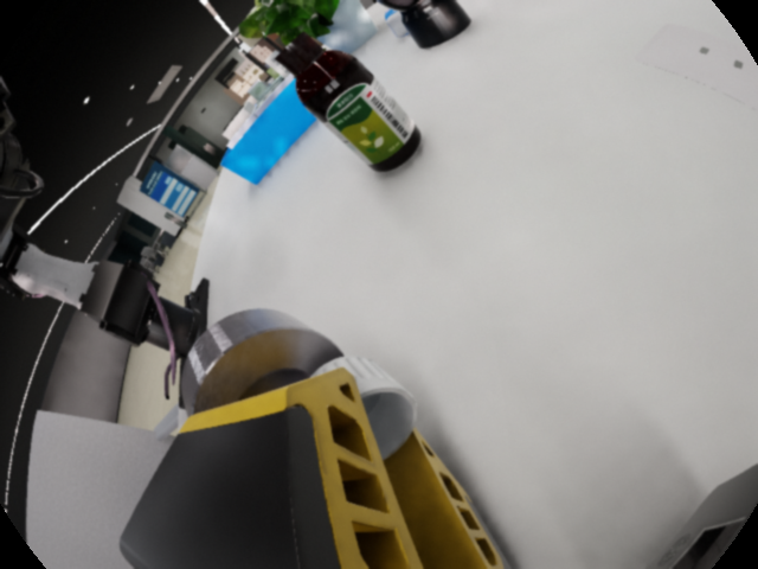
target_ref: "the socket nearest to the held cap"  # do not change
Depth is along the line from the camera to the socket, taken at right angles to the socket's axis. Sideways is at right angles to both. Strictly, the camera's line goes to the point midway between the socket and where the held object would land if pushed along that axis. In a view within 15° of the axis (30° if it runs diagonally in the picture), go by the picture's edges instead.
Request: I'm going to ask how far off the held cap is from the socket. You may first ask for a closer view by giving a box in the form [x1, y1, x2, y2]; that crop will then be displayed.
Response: [200, 230, 460, 490]
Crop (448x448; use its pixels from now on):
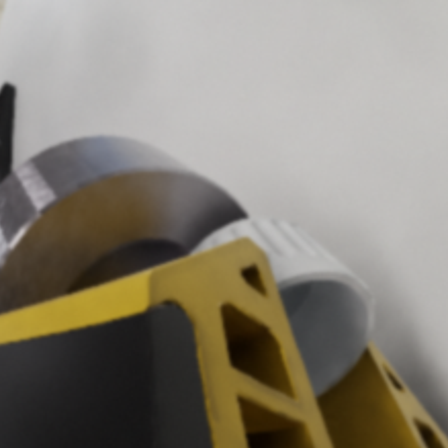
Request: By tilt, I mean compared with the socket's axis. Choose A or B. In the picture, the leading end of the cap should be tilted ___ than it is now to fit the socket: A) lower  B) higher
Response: A
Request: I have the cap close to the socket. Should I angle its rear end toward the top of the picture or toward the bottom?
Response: Top
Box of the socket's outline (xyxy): [57, 238, 213, 384]
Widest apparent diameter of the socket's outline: 167 px
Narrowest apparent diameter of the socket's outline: 133 px
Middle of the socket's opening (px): (140, 316)
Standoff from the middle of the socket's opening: 4.1 mm
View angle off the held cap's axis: 41.2 degrees
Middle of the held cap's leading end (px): (247, 282)
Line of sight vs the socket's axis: 41.0 degrees
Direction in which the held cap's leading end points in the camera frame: [-0.47, -0.25, 0.85]
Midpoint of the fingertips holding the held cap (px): (278, 295)
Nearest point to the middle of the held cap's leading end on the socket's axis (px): (150, 328)
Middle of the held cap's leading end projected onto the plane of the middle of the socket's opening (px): (235, 272)
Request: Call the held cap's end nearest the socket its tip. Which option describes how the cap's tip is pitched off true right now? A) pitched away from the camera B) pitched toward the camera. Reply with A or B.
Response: A
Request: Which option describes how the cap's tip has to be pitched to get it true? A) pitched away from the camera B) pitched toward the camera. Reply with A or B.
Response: B
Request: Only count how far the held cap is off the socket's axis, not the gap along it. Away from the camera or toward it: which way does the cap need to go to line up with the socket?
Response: toward
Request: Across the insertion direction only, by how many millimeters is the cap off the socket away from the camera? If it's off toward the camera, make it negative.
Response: +9.6 mm
